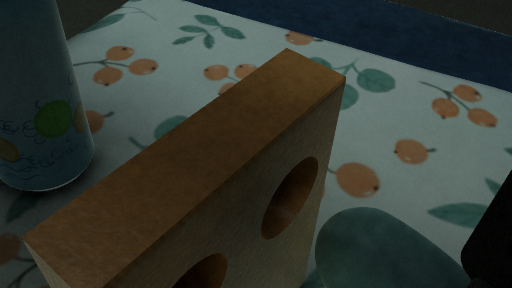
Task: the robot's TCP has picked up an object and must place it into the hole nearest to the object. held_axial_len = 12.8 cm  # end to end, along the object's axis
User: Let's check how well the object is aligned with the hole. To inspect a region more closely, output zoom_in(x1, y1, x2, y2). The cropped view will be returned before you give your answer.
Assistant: zoom_in(210, 68, 430, 288)
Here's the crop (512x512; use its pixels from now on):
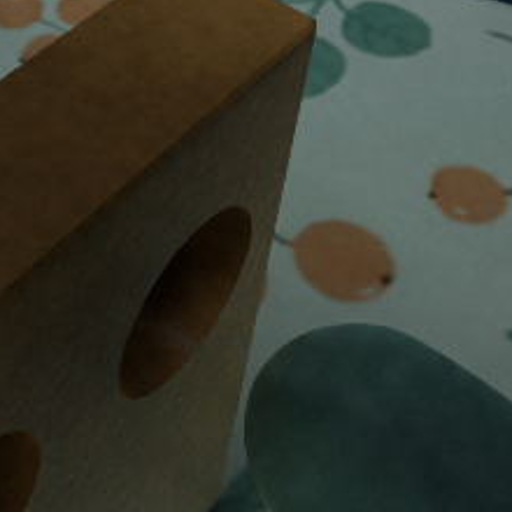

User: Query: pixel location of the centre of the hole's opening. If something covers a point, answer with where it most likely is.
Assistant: x=188, y=304

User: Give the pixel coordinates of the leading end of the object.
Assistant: x=267, y=370

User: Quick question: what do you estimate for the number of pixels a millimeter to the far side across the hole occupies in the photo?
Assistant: 2.2

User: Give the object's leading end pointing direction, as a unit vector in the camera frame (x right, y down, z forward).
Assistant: [-0.70, -0.49, 0.53]

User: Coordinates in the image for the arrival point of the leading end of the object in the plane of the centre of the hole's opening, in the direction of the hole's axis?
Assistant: x=183, y=315

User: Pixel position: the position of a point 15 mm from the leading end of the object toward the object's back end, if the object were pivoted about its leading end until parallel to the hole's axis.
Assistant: x=359, y=431

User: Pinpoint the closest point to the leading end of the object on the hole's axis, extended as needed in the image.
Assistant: x=272, y=359

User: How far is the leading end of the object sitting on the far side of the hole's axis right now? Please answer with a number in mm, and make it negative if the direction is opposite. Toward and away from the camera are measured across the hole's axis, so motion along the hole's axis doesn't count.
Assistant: 1.2

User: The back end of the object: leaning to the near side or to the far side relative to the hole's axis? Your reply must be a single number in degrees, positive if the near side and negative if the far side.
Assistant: 6

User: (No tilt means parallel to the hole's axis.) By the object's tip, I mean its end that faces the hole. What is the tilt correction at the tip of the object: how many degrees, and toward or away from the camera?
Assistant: 6° toward the camera

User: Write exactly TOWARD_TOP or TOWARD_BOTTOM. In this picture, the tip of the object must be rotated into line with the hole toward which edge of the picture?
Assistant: TOWARD_BOTTOM

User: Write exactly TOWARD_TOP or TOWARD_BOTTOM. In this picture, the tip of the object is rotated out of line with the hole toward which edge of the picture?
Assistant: TOWARD_TOP

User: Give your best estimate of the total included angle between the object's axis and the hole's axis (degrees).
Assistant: 7
